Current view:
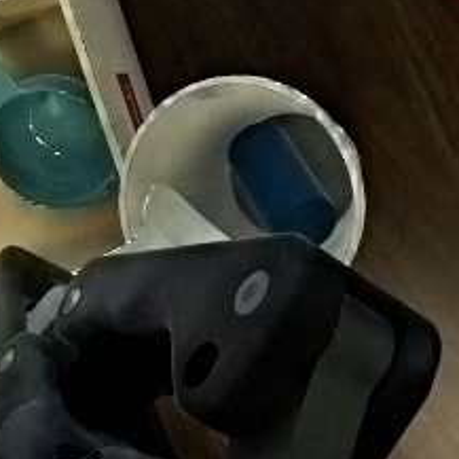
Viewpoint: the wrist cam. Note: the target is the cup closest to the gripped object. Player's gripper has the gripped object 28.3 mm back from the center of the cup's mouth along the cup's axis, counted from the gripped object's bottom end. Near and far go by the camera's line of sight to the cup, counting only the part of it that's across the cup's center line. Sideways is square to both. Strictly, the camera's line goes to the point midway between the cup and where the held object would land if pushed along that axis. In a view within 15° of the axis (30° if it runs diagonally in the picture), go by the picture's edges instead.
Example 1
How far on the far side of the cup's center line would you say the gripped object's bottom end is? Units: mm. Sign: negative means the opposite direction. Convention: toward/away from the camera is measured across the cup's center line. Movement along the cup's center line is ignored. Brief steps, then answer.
Leading end at [206, 222], cup at [237, 204]
Gap along the axis ≈ 28.3 mm
Pushed straight in, it lands at [227, 210]
Its miss has a component of 11.7 px further from the camera
Scale that way ≈ 2.75 px/mm
Offset = 11.7 / 2.75 = 4.3 mm
Answer: 4.3
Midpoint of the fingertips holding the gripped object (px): [33, 286]
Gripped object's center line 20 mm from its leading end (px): [188, 232]
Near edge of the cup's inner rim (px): [341, 147]
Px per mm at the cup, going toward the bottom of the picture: 2.9
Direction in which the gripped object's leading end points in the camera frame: [0.23, -0.22, 0.95]
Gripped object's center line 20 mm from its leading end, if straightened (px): [188, 231]
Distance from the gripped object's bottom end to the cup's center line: 4.3 mm
